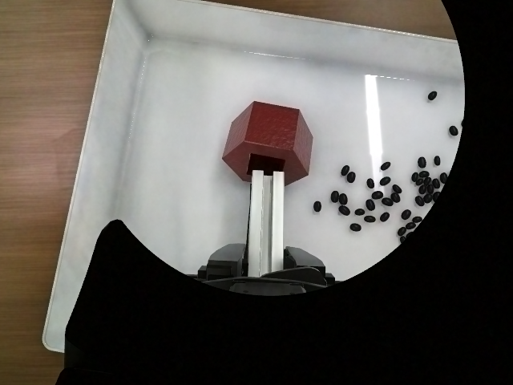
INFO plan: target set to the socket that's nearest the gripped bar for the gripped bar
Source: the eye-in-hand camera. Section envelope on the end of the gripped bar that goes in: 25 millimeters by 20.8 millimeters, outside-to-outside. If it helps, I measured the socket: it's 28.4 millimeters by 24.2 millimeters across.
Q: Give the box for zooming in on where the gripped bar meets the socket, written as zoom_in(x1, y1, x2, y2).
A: zoom_in(150, 100, 350, 300)
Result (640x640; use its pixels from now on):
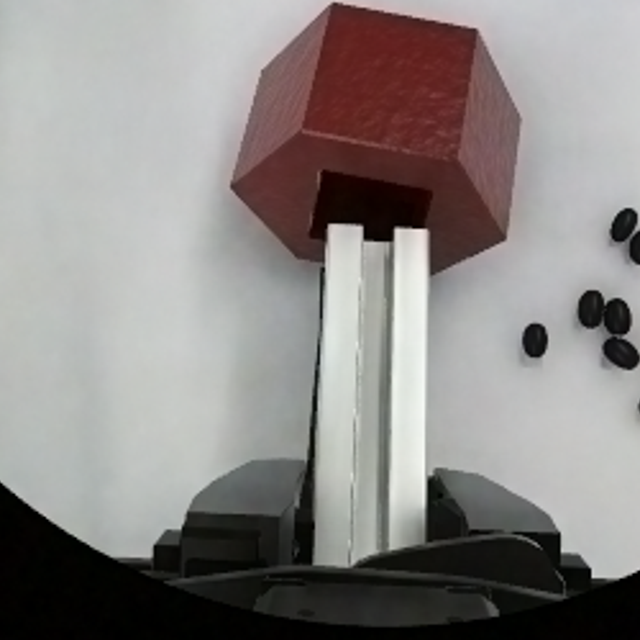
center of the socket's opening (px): (367, 215)
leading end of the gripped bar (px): (371, 252)
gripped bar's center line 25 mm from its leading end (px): (368, 366)
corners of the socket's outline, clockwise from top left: (312, 167), (434, 190), (415, 258), (308, 237)
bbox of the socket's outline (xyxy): [308, 167, 434, 258]
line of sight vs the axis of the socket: 59.5 deg
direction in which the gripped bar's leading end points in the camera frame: [0.04, -0.90, 0.42]
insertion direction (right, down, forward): [0.18, -0.88, 0.43]
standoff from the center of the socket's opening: 8.2 mm
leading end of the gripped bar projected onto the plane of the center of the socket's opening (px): (378, 218)
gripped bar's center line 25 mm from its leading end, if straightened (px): (350, 364)
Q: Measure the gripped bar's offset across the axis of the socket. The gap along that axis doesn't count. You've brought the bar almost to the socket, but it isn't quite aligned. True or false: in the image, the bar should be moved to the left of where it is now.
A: True
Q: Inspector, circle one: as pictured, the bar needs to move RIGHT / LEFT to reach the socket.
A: Left
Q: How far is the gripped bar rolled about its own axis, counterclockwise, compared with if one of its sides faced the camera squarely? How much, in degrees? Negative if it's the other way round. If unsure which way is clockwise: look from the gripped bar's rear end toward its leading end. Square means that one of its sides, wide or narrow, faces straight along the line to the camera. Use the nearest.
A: -3.0
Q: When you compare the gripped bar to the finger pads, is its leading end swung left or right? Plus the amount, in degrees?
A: 0.0 deg
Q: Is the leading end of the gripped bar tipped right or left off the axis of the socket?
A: left
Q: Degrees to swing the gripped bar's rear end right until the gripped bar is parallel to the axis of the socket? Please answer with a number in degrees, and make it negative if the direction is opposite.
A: -7.9
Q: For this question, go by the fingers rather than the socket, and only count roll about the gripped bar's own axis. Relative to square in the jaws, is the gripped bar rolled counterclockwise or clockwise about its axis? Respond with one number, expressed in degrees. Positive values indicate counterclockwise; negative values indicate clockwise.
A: -1.8
